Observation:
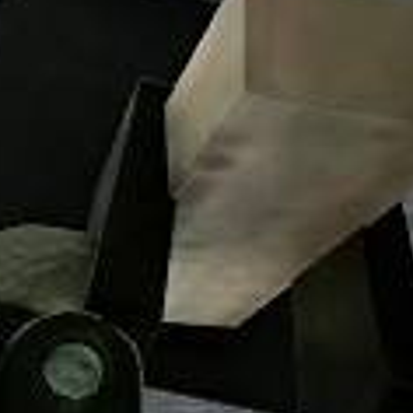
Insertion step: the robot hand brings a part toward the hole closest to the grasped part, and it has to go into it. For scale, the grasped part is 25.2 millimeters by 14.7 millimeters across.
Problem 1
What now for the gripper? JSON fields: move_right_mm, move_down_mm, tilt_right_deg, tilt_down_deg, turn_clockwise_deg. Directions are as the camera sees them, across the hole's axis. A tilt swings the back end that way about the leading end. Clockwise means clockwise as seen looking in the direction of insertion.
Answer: {"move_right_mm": 0.0, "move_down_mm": 0.4, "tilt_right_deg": 0, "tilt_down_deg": 0, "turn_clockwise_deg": 9}

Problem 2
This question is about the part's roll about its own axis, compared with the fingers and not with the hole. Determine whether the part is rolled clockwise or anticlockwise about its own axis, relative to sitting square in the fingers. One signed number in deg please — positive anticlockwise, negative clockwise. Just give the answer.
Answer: +8

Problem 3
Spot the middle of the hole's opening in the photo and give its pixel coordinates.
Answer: (158, 288)

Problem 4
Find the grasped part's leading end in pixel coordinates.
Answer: (166, 277)

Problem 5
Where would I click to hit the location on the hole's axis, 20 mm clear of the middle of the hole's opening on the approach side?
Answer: (191, 251)

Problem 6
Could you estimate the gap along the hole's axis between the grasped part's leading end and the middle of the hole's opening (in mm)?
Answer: 5.0 mm

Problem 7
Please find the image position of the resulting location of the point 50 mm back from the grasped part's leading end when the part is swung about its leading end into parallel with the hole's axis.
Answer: (274, 155)

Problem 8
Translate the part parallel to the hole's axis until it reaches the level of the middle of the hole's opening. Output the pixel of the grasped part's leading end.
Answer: (158, 285)
